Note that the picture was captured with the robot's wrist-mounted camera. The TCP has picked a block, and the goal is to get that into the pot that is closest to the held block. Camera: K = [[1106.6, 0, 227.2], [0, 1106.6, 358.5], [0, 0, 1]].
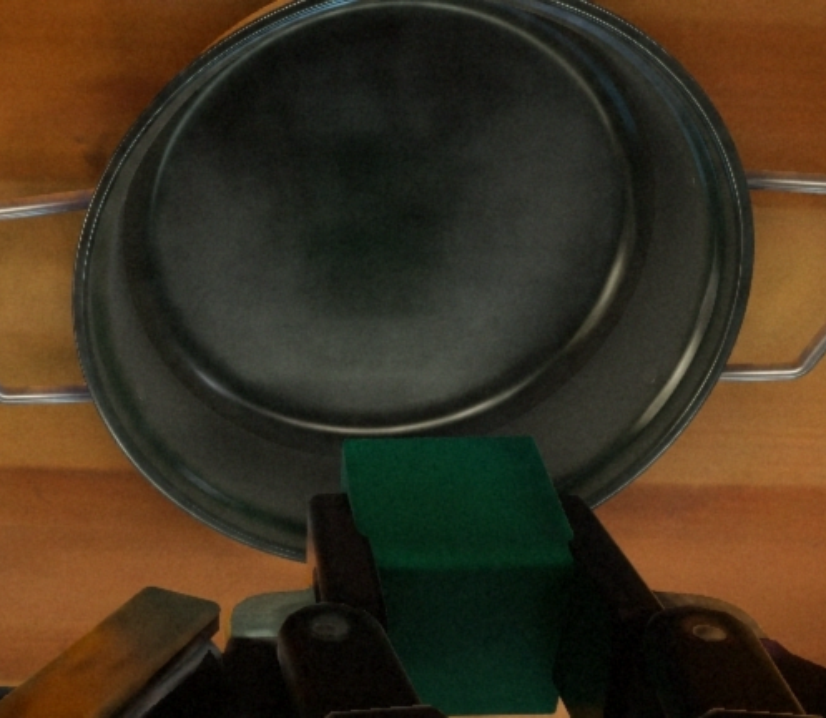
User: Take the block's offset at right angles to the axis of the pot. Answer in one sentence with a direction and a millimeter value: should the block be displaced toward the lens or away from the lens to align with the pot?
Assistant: It should be displaced 31.3 mm toward the lens.
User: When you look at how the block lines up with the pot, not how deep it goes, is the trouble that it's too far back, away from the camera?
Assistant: Yes
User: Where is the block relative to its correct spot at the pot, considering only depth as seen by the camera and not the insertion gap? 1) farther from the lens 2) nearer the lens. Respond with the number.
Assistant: 1
